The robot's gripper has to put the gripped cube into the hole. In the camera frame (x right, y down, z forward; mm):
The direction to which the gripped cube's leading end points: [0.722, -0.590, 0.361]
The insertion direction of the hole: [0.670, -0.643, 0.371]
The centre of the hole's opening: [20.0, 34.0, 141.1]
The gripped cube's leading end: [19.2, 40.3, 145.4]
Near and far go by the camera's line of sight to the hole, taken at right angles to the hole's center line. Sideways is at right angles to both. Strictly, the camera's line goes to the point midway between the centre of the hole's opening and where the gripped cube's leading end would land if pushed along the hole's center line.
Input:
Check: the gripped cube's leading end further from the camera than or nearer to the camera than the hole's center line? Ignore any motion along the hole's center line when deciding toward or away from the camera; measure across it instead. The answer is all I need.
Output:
Further
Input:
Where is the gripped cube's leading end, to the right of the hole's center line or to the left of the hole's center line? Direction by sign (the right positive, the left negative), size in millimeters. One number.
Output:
2.1
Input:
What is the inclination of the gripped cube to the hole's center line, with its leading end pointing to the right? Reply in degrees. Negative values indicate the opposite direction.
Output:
4
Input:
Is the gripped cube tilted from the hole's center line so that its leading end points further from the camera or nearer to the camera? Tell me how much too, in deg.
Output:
1° further
